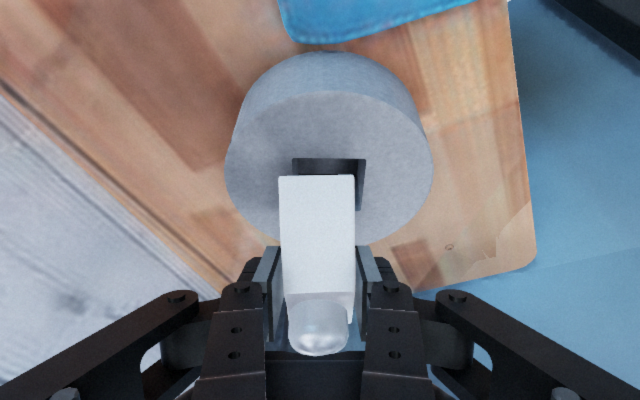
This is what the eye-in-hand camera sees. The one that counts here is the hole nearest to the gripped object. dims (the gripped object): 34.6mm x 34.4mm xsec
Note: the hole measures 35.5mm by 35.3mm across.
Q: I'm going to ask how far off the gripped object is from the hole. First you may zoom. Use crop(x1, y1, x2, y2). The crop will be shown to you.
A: crop(70, 60, 410, 400)
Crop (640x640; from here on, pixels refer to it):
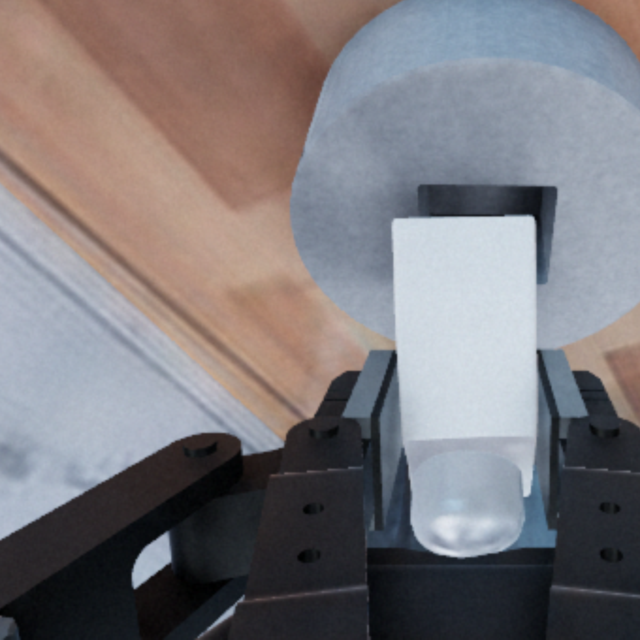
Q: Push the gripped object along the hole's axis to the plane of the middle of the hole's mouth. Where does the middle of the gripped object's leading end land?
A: (466, 238)
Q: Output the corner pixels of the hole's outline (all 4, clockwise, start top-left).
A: (417, 184), (558, 185), (547, 284), (423, 283)
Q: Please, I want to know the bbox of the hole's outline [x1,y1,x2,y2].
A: [417, 184, 558, 284]
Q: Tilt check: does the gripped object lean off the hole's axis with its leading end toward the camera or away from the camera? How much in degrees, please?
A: toward, 4°
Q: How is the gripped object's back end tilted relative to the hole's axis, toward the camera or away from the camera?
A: away
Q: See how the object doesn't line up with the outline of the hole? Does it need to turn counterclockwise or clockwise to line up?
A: clockwise
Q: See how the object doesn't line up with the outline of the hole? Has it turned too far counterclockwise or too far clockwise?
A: counterclockwise
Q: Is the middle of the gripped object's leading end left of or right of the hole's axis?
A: left
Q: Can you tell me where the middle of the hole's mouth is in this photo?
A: (486, 237)
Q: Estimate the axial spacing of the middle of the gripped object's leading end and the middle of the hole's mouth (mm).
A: 9.6 mm
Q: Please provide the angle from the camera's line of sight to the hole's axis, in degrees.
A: 42°
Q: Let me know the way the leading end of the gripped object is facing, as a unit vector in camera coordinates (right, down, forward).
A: [0.00, -0.74, 0.67]
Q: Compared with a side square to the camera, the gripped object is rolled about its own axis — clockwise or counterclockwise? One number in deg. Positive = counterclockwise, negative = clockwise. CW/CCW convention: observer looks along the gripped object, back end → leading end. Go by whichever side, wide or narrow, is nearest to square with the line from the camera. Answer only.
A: 2
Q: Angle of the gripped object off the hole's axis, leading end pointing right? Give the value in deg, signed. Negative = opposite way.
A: -1
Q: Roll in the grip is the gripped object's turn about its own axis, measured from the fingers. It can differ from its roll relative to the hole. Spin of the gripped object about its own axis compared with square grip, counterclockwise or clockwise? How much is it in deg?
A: counterclockwise, 1°
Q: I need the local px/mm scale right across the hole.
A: 3.7
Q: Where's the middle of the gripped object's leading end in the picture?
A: (465, 263)
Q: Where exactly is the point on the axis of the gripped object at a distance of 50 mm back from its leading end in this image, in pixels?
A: (465, 439)
